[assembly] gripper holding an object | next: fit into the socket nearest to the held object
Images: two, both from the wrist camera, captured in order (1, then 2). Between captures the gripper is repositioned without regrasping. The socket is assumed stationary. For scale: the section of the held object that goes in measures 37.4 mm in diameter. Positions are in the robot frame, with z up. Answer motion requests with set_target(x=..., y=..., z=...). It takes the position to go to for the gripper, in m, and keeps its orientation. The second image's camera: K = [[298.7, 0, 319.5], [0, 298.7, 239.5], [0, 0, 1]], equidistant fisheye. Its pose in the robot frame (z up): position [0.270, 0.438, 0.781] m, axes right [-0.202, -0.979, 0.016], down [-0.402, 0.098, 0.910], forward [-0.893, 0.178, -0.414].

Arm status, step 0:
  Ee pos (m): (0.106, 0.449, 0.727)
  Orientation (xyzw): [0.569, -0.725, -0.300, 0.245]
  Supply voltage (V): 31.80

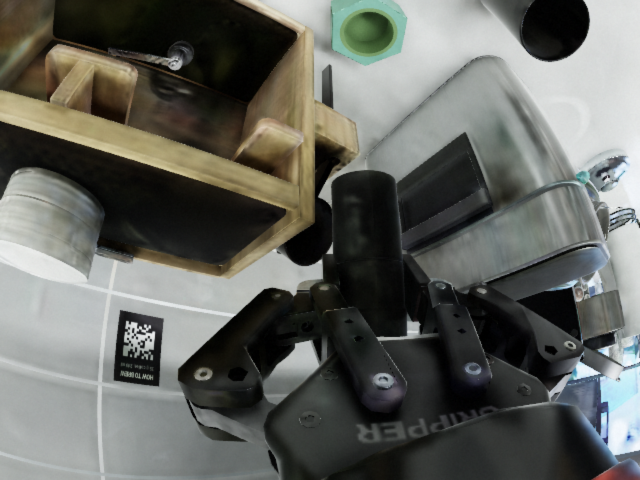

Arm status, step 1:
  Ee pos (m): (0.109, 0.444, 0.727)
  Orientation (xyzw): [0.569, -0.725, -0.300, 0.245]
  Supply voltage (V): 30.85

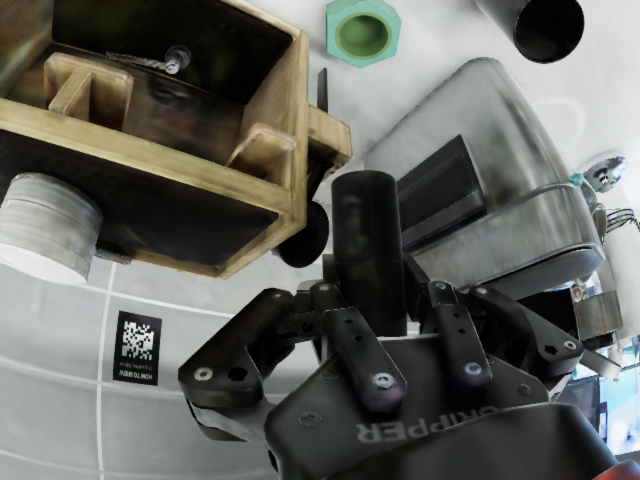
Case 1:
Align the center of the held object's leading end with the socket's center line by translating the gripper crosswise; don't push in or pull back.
set_target(x=0.130, y=0.427, z=0.727)
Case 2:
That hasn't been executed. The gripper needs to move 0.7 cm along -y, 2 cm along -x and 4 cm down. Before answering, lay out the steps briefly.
Now at (0.109, 0.444, 0.727)
Move by (-0.020, -0.007, -0.040)
x: 0.109 - 0.020 = 0.089
y: 0.444 - 0.007 = 0.437
z: 0.727 - 0.040 = 0.687
=> set_target(x=0.089, y=0.437, z=0.687)
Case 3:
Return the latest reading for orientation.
[0.569, -0.725, -0.300, 0.245]
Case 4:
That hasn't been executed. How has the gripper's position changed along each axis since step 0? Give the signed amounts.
(0.003, -0.005, 0.000)
